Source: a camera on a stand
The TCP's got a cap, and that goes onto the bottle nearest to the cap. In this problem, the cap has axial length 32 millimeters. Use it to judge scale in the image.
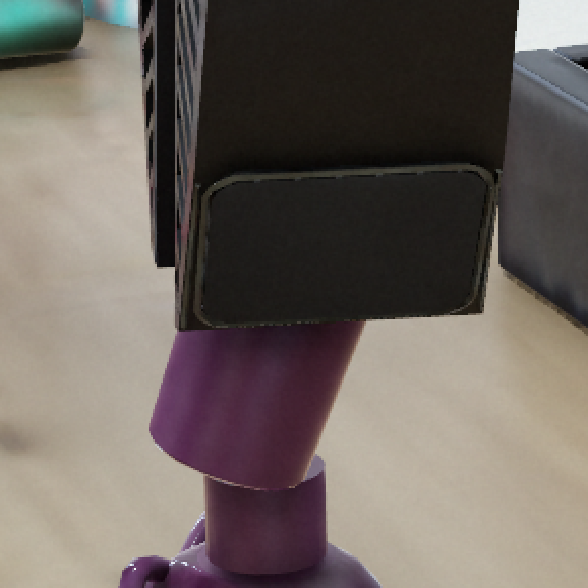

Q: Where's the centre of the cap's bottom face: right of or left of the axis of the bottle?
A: left
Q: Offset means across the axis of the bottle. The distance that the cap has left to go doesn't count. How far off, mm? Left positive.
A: 3.6 mm
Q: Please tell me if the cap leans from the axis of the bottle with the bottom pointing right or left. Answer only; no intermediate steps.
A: left
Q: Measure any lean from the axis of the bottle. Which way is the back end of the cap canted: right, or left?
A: It's canted right.
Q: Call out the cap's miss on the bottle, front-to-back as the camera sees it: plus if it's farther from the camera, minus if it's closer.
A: -8.5 mm
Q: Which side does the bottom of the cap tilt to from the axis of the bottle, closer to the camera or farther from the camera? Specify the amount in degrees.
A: 1 degree closer
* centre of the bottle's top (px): (264, 466)
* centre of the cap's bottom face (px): (225, 457)
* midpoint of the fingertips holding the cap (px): (312, 275)
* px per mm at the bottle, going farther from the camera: 3.7
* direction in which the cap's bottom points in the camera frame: [-0.33, 0.92, 0.22]
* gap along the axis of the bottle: 4.1 mm
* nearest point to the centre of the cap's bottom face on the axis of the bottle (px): (262, 424)
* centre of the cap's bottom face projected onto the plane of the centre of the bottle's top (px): (226, 499)
